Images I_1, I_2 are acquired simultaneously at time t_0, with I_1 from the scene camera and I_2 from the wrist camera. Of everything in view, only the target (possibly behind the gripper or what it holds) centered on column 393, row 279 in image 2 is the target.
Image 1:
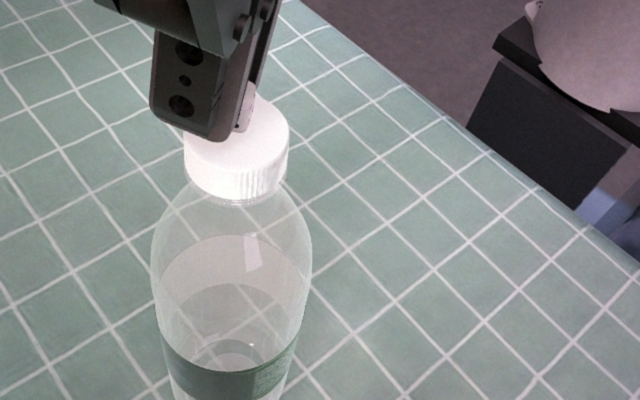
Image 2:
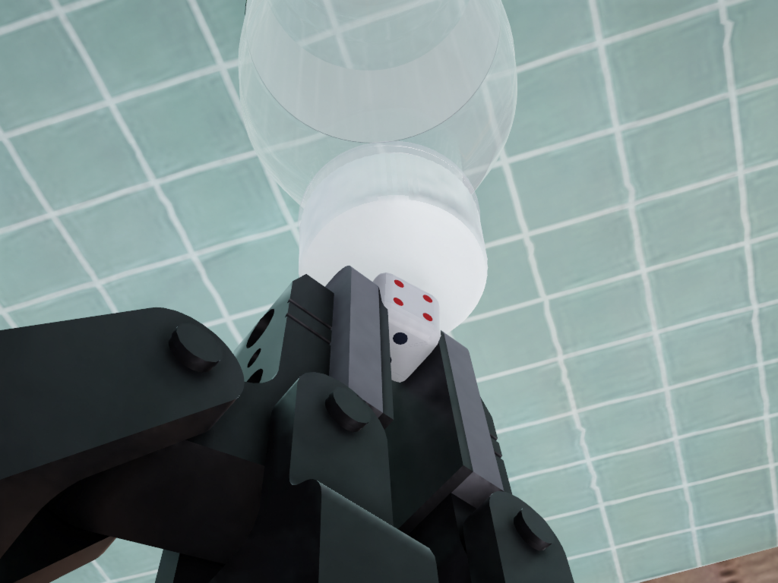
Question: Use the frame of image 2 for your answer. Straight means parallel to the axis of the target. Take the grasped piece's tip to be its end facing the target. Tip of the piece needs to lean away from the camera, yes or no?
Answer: No
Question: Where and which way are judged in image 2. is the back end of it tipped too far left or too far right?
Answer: left
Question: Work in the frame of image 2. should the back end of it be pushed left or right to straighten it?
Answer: right
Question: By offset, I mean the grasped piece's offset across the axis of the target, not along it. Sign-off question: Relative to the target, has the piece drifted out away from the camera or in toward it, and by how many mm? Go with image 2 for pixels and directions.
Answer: Out away from the camera, 2.3 mm
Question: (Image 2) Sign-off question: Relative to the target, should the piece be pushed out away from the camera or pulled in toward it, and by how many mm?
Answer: In toward the camera, 2.3 mm
